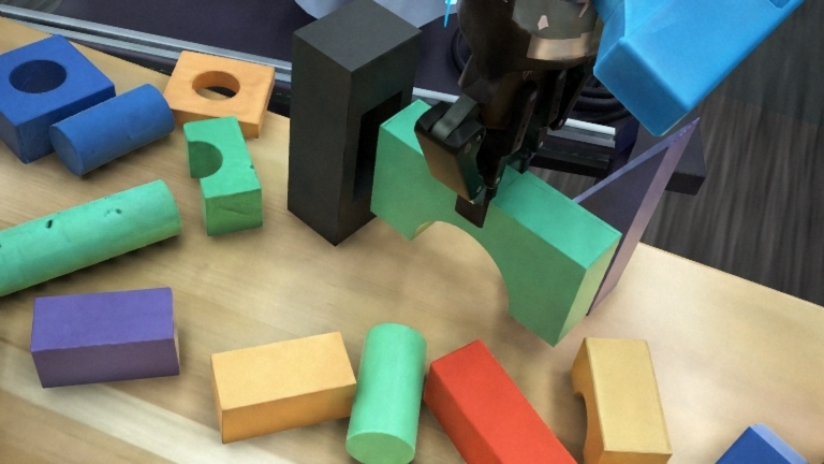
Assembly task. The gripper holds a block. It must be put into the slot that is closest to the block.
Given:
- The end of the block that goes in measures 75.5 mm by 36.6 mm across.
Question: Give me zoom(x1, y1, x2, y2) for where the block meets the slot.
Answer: zoom(310, 0, 660, 350)
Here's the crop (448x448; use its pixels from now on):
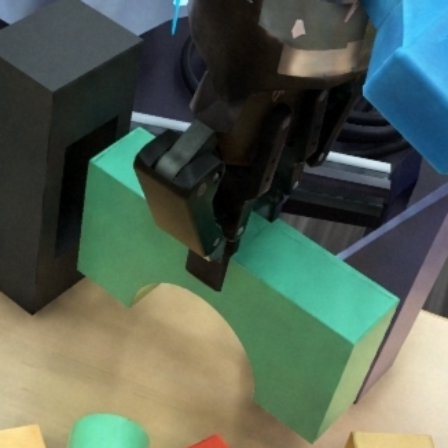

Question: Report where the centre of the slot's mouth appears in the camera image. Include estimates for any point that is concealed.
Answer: (85,189)

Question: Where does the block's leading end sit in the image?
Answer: (106,199)

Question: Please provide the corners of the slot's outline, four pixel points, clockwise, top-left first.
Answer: (65,147), (118,114), (101,226), (53,260)

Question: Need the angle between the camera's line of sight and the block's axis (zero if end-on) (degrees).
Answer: 64°

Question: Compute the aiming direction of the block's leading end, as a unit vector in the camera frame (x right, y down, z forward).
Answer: [-0.74, -0.55, 0.38]

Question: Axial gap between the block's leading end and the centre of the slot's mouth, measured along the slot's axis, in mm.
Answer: 12.1 mm

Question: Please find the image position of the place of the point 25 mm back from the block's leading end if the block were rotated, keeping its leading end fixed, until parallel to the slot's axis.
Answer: (144,226)

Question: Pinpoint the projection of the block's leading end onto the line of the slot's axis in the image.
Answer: (102,202)

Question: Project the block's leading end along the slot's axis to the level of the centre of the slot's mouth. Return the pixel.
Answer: (88,187)

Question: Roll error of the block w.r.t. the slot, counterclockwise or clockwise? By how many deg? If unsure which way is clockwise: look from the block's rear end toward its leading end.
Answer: Counterclockwise, 1°

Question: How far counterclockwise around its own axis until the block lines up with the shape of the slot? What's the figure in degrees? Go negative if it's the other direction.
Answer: -1

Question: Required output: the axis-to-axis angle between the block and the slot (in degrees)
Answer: 0°
